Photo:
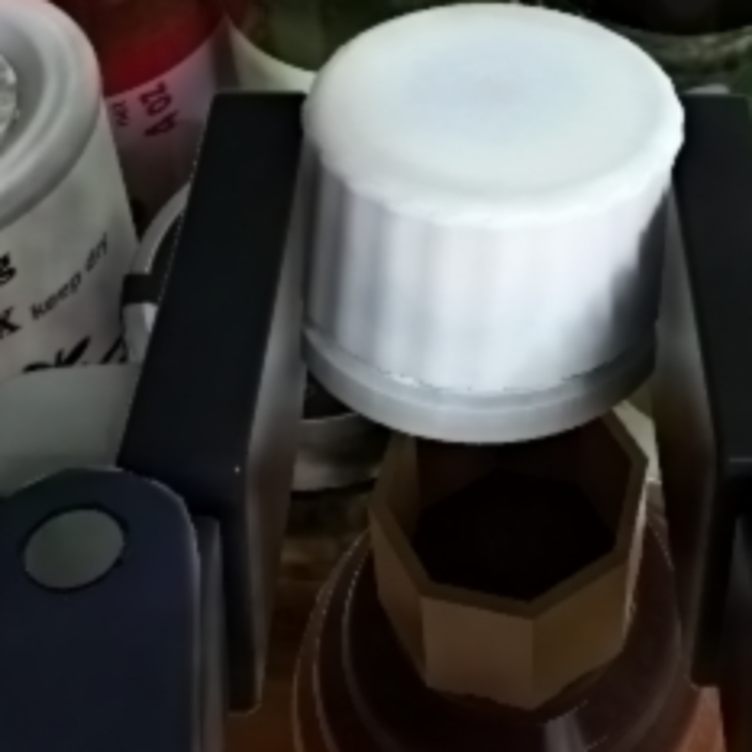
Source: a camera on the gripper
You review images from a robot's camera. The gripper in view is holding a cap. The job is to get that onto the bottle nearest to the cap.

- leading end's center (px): [483, 299]
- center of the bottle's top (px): [510, 479]
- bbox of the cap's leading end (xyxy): [288, 181, 673, 446]
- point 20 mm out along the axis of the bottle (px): [507, 344]
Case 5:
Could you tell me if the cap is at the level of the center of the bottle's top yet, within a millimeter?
no
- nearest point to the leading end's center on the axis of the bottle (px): [507, 305]
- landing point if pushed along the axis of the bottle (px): [489, 474]
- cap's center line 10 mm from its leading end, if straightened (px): [481, 217]
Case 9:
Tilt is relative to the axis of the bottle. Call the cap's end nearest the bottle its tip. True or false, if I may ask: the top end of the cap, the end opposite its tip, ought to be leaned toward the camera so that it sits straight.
True
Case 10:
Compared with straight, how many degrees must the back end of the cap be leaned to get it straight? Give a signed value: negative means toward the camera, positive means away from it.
-13°
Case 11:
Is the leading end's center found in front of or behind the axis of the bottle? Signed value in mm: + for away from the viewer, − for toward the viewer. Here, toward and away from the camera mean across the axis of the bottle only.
0.7
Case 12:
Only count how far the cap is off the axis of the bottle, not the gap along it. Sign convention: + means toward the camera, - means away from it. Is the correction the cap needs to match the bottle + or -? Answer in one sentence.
The correction is +.
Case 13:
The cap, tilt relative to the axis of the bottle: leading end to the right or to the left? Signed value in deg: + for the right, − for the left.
-4
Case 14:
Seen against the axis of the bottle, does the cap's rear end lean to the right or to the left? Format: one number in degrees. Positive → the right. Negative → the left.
4
